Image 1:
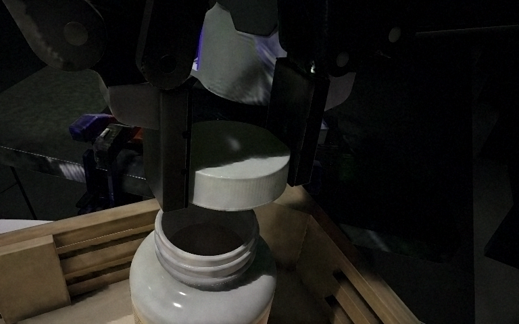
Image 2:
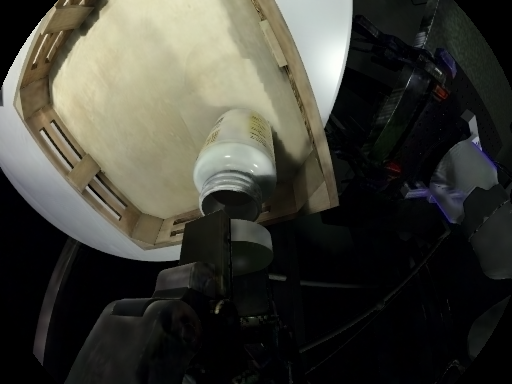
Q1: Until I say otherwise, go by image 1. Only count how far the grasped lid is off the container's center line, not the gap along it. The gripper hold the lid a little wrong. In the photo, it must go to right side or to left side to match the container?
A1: Left side

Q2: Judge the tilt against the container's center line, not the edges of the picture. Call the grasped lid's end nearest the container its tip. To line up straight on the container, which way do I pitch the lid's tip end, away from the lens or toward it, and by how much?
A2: Away from the lens, 7°

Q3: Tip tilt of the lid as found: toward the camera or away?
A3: As found, the tip is tilted 7° toward the camera.

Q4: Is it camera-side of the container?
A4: No.
